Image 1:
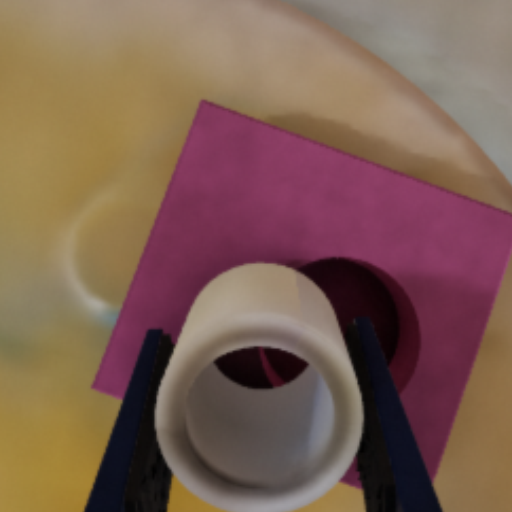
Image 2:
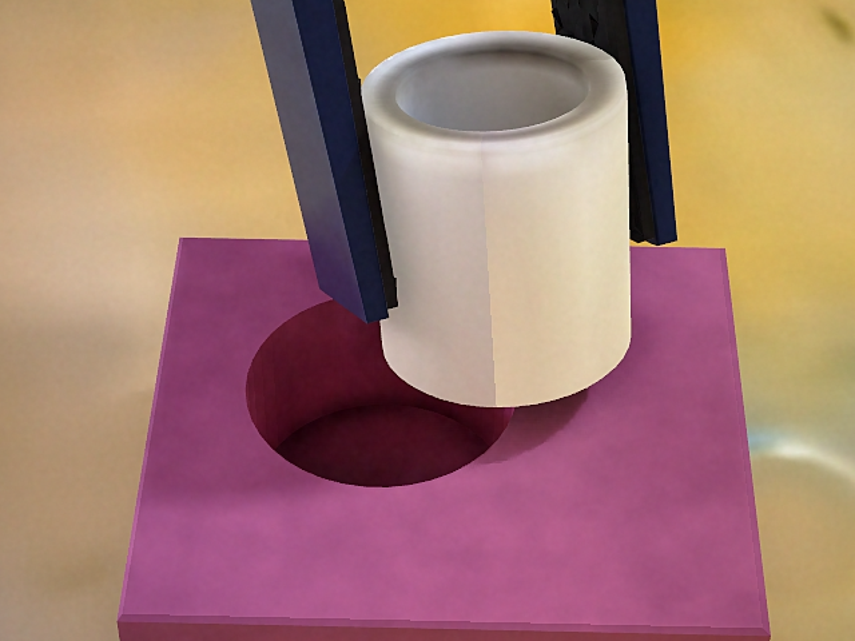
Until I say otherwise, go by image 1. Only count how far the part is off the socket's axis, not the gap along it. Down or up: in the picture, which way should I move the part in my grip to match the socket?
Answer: down

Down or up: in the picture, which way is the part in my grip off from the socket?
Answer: up

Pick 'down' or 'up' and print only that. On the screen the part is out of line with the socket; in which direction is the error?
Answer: up

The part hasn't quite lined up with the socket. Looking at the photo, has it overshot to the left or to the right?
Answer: It has overshot to the left.

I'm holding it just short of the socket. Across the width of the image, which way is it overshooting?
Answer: To the left.

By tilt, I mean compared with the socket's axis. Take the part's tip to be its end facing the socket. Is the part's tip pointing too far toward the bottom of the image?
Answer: No

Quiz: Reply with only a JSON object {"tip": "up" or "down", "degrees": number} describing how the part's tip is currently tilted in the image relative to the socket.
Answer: {"tip": "up", "degrees": 13}
